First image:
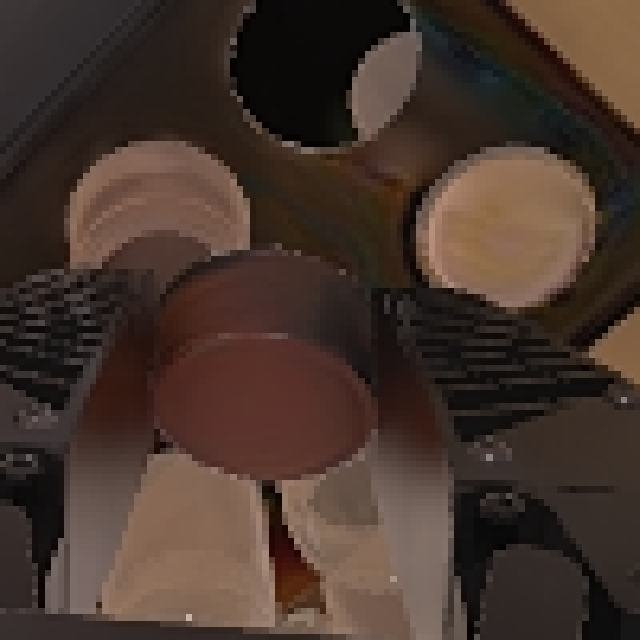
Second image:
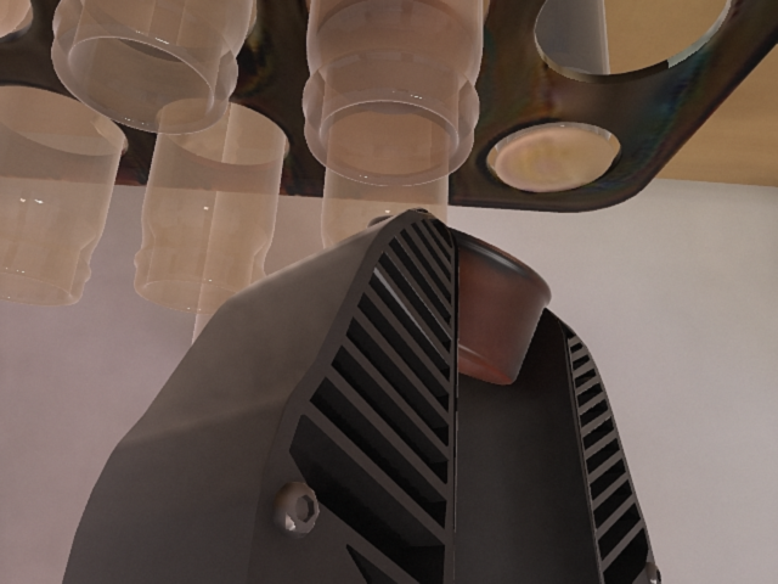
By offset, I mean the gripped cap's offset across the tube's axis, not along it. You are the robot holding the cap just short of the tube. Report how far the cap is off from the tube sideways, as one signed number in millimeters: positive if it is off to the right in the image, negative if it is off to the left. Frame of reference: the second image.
+11.5 mm
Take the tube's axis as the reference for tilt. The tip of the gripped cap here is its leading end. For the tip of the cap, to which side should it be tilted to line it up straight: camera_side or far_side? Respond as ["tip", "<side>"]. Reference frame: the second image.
["tip", "far_side"]
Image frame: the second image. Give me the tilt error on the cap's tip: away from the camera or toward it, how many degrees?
Toward the camera, 7°
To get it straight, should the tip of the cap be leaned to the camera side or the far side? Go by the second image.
Lean it 7° to the far side.
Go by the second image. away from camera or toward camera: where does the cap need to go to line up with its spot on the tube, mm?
toward camera, 8.4 mm
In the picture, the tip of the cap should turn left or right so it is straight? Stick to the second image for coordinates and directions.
left
